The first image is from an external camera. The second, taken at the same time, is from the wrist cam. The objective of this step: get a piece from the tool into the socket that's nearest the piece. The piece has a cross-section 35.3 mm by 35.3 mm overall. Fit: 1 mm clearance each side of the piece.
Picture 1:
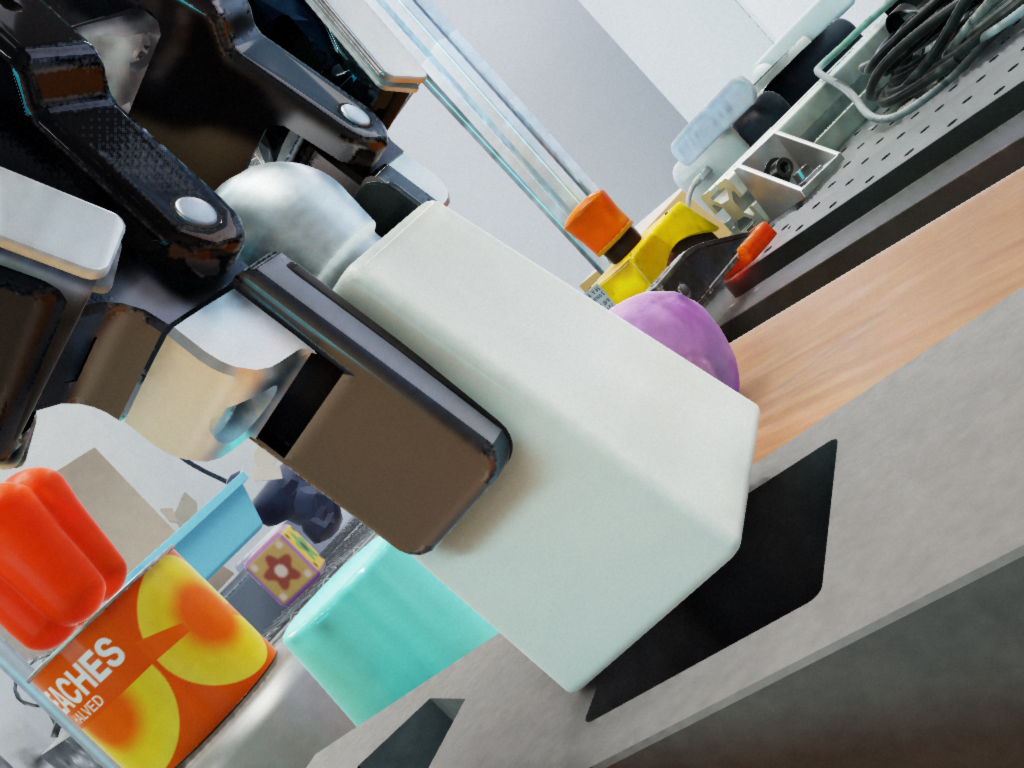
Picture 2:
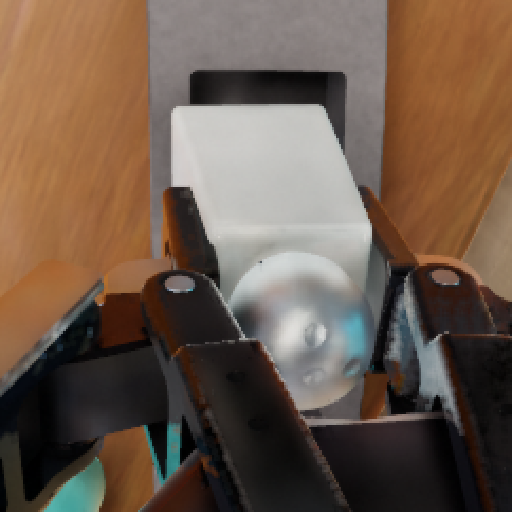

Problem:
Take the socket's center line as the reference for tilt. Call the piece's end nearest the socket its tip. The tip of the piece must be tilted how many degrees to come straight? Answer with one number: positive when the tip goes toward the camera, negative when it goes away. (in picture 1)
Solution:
-2°
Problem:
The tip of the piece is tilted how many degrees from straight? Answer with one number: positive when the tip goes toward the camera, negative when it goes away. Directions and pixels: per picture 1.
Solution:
+2°
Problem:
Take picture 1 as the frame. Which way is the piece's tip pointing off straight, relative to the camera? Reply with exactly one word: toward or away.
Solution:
toward
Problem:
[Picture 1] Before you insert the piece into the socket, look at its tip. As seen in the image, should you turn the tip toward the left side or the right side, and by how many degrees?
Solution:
The left side, 10 degrees
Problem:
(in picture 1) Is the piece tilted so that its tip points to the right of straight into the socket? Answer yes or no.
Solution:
yes
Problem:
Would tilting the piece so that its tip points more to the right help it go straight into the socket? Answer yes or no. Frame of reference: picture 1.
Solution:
no
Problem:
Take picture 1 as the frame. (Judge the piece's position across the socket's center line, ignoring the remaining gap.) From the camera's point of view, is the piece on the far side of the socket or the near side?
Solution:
The far side
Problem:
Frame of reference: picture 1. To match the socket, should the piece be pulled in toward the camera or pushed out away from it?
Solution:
Pulled in
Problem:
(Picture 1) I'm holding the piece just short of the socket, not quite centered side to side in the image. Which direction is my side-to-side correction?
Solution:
Rightward.
